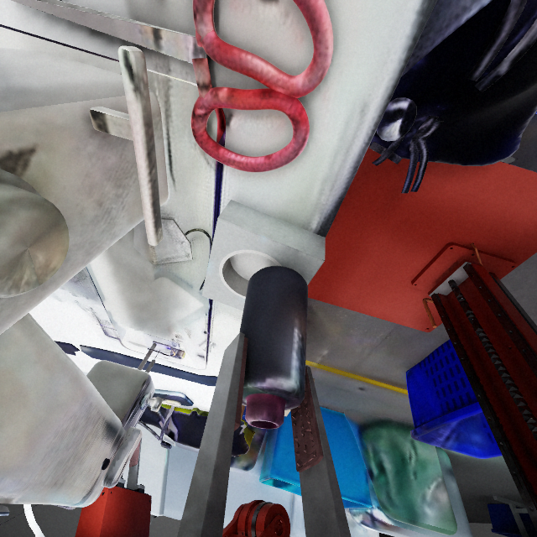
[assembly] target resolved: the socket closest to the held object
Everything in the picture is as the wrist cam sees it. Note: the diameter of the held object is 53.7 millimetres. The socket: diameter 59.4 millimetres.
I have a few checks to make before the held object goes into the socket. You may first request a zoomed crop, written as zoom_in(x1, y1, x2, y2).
zoom_in(170, 160, 440, 430)
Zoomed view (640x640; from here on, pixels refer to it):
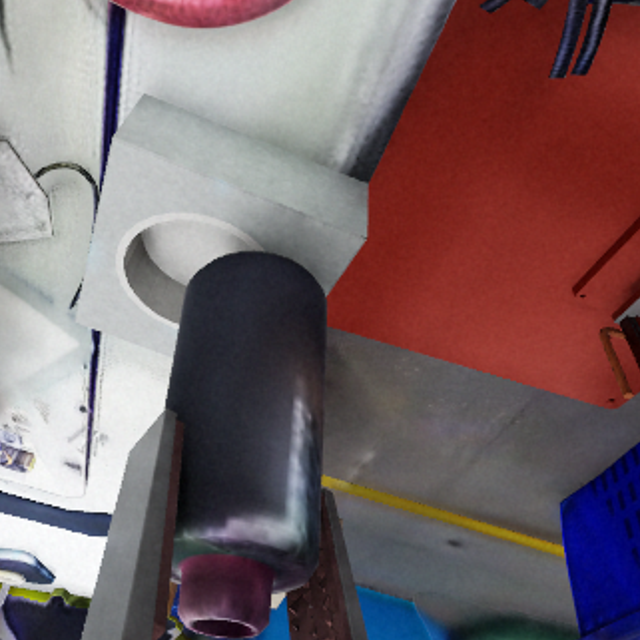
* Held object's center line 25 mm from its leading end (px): [250, 351]
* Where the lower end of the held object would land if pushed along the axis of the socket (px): [257, 289]
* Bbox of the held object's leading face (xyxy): [189, 249, 323, 342]
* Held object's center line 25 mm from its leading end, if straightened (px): [244, 350]
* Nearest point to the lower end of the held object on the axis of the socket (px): [192, 289]
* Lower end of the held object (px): [255, 299]
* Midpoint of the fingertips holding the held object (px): [233, 475]
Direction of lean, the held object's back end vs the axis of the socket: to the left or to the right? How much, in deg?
5 deg right
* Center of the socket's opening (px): [196, 280]
